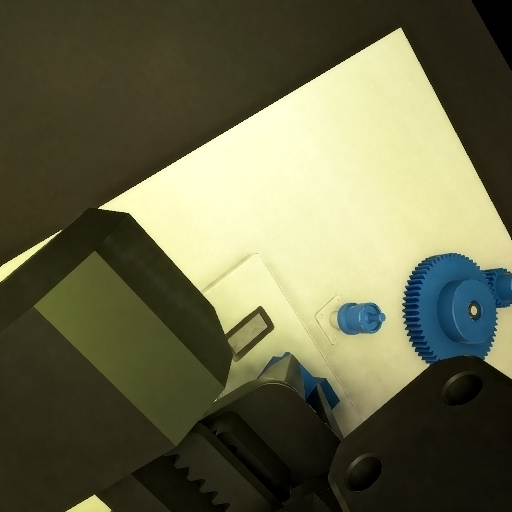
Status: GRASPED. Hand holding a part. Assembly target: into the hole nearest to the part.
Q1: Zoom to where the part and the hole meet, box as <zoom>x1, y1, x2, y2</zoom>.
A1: <zoom>150, 250, 370, 470</zoom>
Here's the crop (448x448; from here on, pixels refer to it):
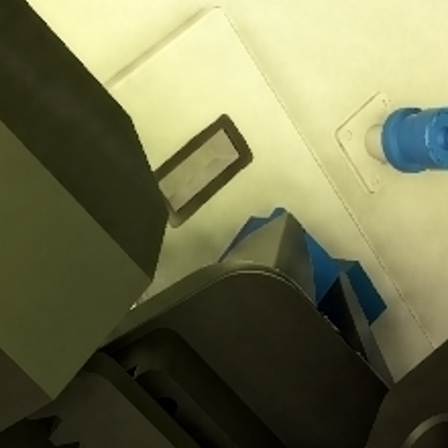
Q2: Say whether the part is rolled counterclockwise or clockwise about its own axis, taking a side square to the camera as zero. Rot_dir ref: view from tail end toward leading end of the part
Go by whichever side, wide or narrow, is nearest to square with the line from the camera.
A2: Clockwise
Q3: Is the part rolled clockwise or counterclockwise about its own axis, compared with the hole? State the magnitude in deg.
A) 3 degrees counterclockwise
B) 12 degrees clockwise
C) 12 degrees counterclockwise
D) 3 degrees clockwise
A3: C
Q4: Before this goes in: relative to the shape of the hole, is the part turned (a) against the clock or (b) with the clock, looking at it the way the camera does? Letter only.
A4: a
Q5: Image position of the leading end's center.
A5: (234, 264)
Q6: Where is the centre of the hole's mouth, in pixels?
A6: (200, 169)
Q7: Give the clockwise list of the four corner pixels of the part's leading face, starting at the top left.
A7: (250, 216), (272, 238), (218, 314), (195, 291)
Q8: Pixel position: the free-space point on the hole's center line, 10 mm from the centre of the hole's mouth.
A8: (225, 169)
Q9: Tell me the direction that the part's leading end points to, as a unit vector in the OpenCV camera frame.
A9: [-0.50, 0.12, 0.86]
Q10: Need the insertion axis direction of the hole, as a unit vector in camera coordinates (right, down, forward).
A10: [-0.50, 0.12, 0.86]
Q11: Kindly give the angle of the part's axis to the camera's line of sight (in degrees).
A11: 31
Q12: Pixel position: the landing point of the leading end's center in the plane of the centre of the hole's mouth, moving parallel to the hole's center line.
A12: (201, 260)
